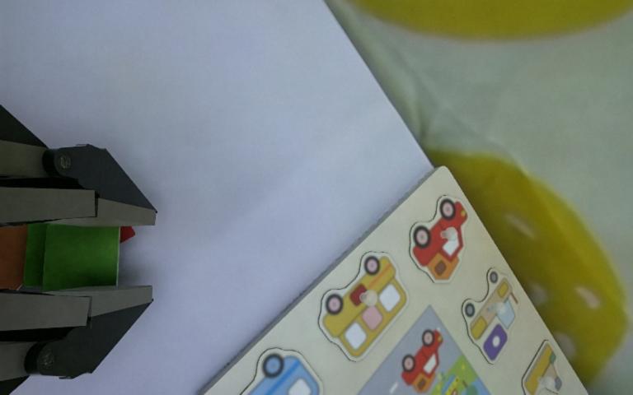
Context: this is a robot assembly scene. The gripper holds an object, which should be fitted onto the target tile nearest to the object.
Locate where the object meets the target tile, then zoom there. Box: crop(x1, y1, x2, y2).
crop(0, 165, 230, 395)
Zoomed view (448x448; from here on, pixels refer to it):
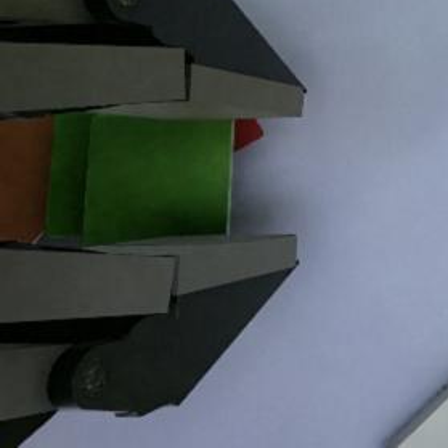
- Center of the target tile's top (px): [123, 172]
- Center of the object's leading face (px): [163, 178]
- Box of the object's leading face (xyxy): [87, 115, 235, 245]
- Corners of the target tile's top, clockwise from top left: [54, 111], [196, 113], [189, 231], [43, 238]
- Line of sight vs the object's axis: 15.5 deg
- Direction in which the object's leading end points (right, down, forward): [-0.25, 0.14, 0.96]
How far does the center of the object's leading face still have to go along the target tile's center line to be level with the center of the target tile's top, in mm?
Unclear when looking along the axis: probably 0 to 16 mm. A side view would settle it.
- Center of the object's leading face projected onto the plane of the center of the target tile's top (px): [165, 179]
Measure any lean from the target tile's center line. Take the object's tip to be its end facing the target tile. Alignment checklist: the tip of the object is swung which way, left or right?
right
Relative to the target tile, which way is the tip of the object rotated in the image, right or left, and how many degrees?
Right, 13.7 degrees
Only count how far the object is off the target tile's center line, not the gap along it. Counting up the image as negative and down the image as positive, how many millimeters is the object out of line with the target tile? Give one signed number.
+1 mm
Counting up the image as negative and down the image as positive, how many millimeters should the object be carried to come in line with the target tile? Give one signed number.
-1 mm
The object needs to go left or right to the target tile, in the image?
Left
